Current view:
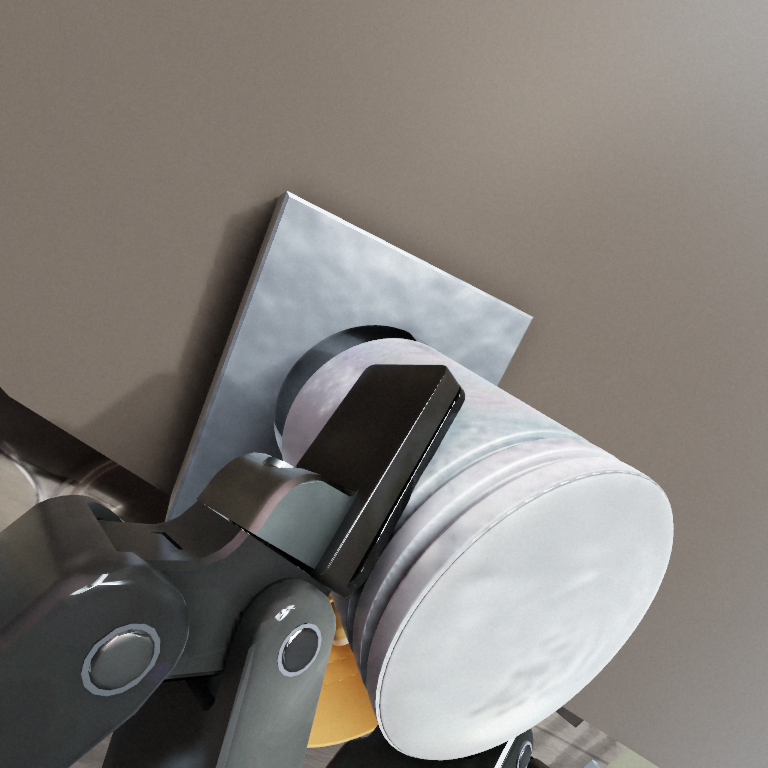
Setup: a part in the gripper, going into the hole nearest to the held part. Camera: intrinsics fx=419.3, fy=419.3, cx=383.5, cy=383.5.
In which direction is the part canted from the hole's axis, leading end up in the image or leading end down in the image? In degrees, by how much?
up, 1.9°
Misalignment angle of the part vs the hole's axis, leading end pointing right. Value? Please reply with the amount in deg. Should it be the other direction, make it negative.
-5.2
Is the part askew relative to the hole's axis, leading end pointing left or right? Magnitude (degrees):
left, 5.2°
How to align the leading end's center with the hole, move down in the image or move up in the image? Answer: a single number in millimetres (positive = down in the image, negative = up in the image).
0.3
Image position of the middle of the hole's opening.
(368, 415)
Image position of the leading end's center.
(381, 433)
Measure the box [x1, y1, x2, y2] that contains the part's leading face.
[281, 338, 464, 515]
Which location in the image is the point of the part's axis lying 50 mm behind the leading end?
(480, 551)
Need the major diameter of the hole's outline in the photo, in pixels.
185 px
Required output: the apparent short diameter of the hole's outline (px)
160 px
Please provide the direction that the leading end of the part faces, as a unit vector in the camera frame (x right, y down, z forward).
[-0.40, -0.37, 0.84]
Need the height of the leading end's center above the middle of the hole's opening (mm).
13.4 mm
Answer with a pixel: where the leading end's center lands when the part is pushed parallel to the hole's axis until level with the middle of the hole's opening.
(368, 414)
